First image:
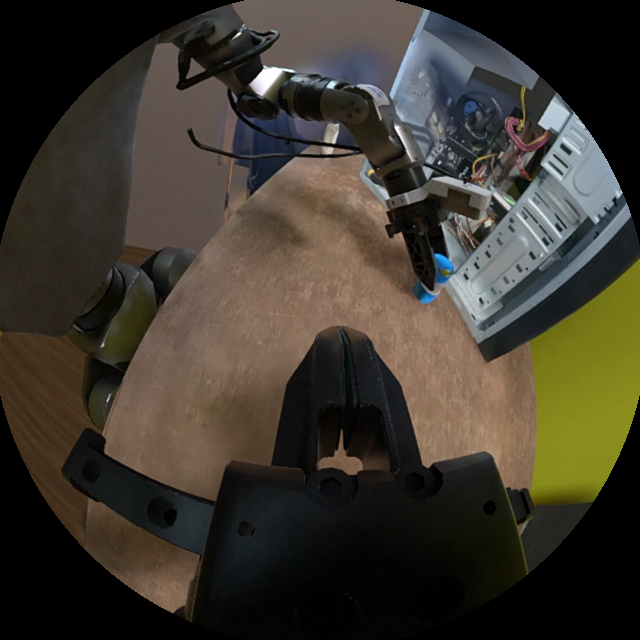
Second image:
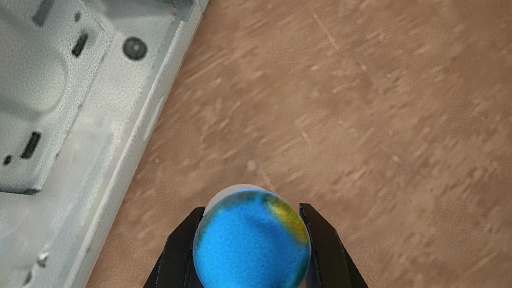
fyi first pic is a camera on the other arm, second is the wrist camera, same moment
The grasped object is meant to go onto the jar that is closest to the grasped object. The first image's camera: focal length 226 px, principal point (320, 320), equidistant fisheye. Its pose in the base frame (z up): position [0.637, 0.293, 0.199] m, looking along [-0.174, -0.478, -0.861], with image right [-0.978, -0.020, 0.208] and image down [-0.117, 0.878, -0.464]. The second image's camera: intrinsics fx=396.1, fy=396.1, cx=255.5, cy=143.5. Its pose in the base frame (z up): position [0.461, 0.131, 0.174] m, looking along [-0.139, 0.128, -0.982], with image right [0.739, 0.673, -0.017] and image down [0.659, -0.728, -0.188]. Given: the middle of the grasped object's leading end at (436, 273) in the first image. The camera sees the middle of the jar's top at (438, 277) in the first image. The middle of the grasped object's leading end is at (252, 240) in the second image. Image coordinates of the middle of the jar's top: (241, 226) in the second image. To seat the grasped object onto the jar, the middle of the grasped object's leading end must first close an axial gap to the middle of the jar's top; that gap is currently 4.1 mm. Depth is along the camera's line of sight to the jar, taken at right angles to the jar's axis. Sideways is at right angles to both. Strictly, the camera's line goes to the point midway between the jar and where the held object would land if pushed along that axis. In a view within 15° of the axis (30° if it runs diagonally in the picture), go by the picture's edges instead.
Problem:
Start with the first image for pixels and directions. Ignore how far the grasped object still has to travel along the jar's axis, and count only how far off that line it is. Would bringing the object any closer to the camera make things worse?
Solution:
Yes

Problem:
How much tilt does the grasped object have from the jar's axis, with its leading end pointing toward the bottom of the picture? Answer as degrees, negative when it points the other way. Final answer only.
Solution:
+7

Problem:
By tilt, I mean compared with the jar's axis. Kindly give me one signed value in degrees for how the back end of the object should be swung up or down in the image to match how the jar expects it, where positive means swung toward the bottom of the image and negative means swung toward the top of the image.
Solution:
+7°

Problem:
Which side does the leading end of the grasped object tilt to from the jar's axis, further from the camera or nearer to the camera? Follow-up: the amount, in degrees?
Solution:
0 degrees
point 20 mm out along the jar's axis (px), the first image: (447, 267)
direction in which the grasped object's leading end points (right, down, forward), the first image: [-0.13, 0.54, 0.83]
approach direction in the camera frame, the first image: [-0.21, 0.46, 0.86]
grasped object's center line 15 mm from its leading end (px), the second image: (252, 249)
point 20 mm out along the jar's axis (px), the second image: (237, 228)
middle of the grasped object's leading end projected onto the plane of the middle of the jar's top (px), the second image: (253, 239)
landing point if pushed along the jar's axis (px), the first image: (434, 275)

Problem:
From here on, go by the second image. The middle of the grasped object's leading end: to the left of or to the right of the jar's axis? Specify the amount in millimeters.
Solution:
right, 4 mm

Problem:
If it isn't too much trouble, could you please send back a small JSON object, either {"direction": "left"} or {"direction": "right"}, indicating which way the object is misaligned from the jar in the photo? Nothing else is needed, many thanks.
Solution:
{"direction": "right"}
